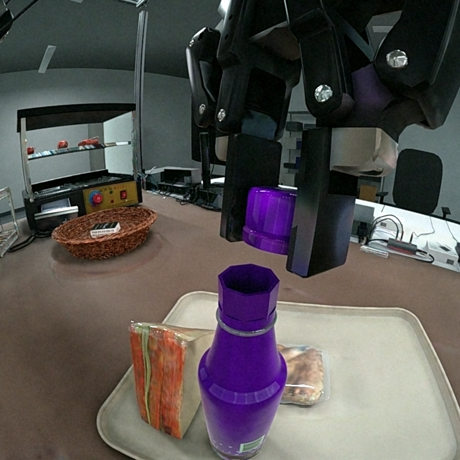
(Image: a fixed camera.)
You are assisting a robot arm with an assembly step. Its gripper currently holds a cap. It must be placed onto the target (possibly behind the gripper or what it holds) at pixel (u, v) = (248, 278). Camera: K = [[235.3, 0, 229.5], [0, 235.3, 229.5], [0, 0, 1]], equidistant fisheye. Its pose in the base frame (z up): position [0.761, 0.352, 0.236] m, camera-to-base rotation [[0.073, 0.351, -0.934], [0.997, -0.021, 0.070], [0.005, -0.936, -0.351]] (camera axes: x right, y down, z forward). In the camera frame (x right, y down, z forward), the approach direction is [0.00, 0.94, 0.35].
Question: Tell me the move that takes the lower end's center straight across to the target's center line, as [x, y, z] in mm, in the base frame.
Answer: [-6.3, -10.8, 0.0]

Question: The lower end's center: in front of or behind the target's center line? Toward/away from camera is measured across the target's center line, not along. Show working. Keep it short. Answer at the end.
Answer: Lower end at [284, 242], target at [248, 278]
Gap along the axis ≈ 17.7 mm
Pushed straight on, it lands at [279, 285]
Its miss has a component of 4.9 px toward the viewer
Scale that way ≈ 1.42 px/mm
Offset = 4.9 / 1.42 = 3.5 mm
=> in front

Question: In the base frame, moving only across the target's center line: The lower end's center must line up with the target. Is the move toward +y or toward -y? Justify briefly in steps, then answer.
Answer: Move to the right ≈ -12.0 mm, along [0.24, 0.97, 0.00]
Move away from the viewer ≈ 3.5 mm, along [-0.97, 0.24, 0.00]
y: -12.0 × 0.97 + 3.5 × 0.24 = -10.8 mm
=> -y

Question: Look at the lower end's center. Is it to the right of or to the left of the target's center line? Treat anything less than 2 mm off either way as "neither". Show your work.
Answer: Lower end at [284, 242], target at [248, 278]
Gap along the axis ≈ 17.7 mm
Pushed straight on, it lands at [279, 285]
Its miss has a component of 31.5 px to the right
Scale that way ≈ 2.63 px/mm
Offset = 31.5 / 2.63 = 12.0 mm
=> right

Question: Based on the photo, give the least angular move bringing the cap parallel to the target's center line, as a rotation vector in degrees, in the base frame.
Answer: [5, 7, 0]

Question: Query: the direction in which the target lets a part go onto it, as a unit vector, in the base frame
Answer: [0.00, 0.00, -1.00]

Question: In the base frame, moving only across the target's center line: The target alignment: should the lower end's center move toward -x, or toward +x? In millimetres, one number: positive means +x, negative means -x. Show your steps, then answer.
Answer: Move to the right ≈ -12.0 mm, along [0.24, 0.97, 0.00]
Move away from the viewer ≈ 3.5 mm, along [-0.97, 0.24, 0.00]
x: -12.0 × 0.24 + 3.5 × -0.97 = -6.3 mm
=> -6.3

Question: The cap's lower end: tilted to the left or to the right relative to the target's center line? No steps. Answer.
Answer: left

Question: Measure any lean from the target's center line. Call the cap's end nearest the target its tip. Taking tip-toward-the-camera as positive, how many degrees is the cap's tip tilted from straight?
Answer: 8 degrees

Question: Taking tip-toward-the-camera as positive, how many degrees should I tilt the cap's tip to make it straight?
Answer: -8 degrees
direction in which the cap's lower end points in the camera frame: [-0.09, 0.97, 0.22]
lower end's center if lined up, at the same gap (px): [250, 236]
